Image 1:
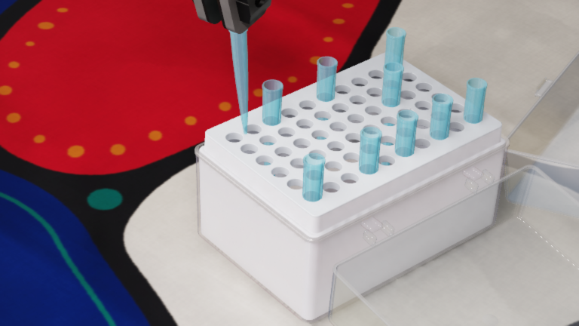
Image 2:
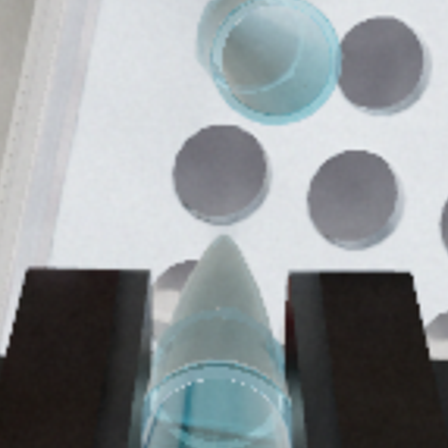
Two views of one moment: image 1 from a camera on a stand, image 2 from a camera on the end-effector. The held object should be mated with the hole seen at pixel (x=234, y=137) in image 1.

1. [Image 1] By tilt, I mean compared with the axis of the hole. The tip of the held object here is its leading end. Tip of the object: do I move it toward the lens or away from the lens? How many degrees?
Away from the lens, 4°
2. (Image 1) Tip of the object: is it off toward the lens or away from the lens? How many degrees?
Toward the lens, 4°
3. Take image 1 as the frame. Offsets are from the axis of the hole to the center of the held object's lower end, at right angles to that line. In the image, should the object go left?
Yes
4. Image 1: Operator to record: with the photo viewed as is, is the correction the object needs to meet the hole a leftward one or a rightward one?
Leftward
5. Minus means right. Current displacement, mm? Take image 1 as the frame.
-5 mm
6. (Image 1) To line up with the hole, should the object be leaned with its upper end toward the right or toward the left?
Its upper end should be leaned toward the right.
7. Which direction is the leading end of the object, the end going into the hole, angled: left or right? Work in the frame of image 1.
right
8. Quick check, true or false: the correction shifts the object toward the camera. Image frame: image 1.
True
